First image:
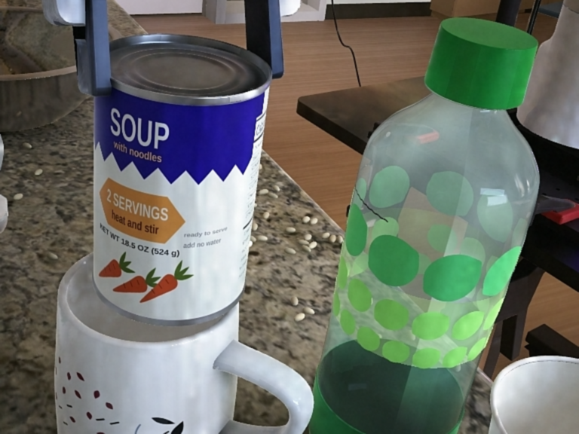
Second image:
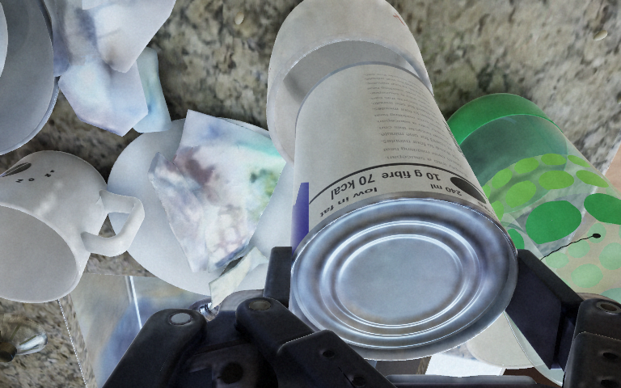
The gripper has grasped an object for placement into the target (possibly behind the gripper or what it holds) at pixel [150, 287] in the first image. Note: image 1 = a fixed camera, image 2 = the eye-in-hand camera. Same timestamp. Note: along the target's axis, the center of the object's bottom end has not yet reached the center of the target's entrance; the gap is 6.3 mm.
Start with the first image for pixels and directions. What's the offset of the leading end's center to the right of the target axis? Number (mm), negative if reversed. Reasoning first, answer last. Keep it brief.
Leading end at (170, 278), target at (150, 287)
Gap along the axis ≈ 6.3 mm
Pushed straight in, it lands at (169, 288)
Its miss has a component of 19.3 px right
Scale that way ≈ 2.03 px/mm
Offset = 19.3 / 2.03 = 9.5 mm
Answer: 9.5
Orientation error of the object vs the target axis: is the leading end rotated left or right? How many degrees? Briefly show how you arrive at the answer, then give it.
Leading end at (170, 278)
50 mm back along its center line: (175, 190)
If it were straight, that would be at (174, 190)
The difference has a component of 1.8 px right
At about 2.18 px/mm, that's 1.8 / 2.18 = 0.8 mm
Its back end leans asin(0.8 / 50) = 1° that way, so its leading end points left
Answer: 1 degree left
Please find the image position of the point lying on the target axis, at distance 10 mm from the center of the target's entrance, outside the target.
(150, 271)
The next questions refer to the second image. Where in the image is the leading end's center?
(366, 131)
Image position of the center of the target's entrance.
(350, 118)
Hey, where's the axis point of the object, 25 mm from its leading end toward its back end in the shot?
(371, 155)
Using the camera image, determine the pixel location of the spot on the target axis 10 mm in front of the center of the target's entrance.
(351, 126)
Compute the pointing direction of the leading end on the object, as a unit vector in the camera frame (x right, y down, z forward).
[0.00, -0.57, 0.82]
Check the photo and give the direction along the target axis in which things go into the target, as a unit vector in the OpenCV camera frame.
[0.01, -0.56, 0.83]
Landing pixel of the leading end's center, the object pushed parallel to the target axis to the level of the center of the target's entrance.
(365, 126)
